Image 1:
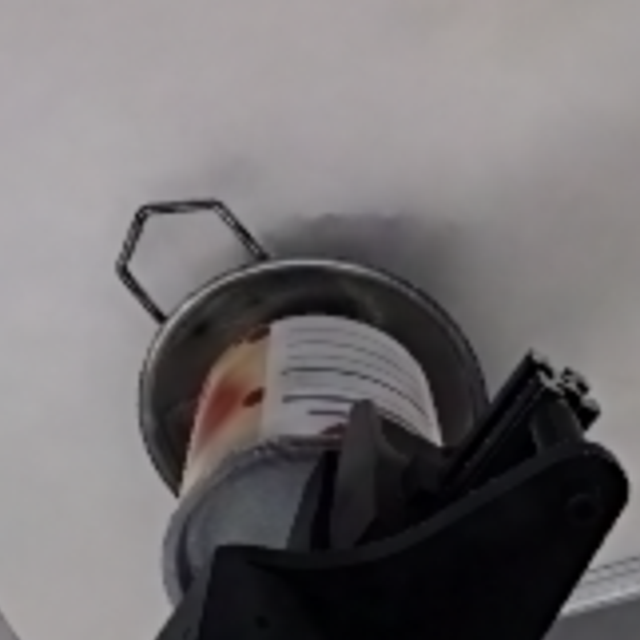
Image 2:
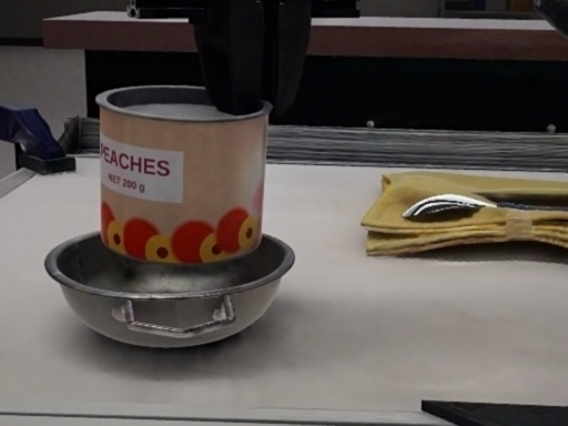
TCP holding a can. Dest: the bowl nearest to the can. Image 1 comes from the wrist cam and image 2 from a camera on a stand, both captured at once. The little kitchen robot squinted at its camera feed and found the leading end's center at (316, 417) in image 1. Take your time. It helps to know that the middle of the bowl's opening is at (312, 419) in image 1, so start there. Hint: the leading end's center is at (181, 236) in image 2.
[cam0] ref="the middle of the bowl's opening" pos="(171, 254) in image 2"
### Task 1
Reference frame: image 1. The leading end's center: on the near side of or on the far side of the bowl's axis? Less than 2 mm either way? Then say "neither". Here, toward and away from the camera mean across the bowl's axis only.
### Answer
Near side
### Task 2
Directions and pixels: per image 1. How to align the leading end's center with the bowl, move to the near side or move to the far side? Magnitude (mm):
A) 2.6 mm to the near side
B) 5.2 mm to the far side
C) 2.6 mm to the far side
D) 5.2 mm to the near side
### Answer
B
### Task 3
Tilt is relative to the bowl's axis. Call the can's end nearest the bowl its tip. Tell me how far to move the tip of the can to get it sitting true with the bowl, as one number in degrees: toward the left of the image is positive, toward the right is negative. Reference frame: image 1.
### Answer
-4°
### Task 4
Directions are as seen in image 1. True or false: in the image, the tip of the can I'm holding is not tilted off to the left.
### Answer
False
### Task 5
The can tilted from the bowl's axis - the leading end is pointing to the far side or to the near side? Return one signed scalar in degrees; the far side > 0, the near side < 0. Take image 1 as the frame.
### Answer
-1
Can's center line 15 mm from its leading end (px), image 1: (316, 451)
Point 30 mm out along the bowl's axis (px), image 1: (303, 486)
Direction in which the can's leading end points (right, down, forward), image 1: [-0.01, -0.38, 0.93]
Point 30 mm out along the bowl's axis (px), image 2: (170, 181)
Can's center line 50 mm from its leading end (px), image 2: (185, 114)
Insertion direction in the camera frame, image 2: [-0.02, 0.97, 0.26]
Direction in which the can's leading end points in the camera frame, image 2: [-0.06, 0.95, 0.32]
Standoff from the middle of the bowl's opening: 6.4 mm
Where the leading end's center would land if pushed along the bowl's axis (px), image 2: (182, 251)
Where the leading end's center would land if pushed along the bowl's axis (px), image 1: (317, 404)
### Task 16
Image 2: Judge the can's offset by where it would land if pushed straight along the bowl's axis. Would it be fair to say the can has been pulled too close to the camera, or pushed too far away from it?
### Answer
pushed
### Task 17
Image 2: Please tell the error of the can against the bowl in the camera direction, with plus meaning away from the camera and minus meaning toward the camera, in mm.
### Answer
+3.3 mm
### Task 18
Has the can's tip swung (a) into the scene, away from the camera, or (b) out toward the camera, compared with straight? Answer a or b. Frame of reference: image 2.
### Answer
a
